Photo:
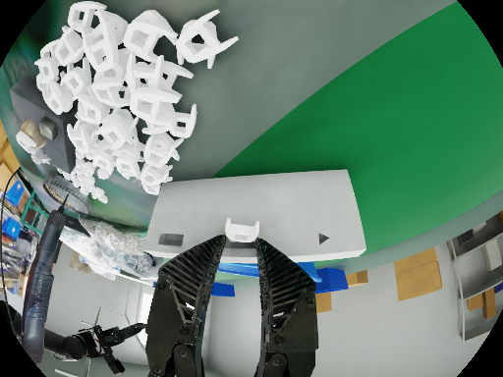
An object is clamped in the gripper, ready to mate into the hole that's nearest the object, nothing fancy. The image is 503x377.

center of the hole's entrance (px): (239, 241)
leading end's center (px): (240, 237)
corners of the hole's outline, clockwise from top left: (224, 235), (256, 234), (256, 248), (223, 248)
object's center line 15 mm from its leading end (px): (241, 231)
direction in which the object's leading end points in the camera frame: [-0.10, 0.53, 0.84]
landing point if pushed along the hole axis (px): (243, 241)
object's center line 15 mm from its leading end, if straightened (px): (236, 230)
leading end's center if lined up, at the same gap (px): (237, 238)

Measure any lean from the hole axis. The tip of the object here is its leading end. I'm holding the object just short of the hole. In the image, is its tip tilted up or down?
Up

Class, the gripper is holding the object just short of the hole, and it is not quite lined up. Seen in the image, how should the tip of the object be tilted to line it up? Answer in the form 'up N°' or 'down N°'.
down 3°

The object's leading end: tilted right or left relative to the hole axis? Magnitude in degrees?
16 deg left

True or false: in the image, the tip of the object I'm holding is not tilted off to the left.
False

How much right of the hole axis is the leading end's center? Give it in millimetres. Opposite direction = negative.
+2.9

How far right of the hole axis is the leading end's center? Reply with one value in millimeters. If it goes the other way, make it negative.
+2.9
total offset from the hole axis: 2.9 mm
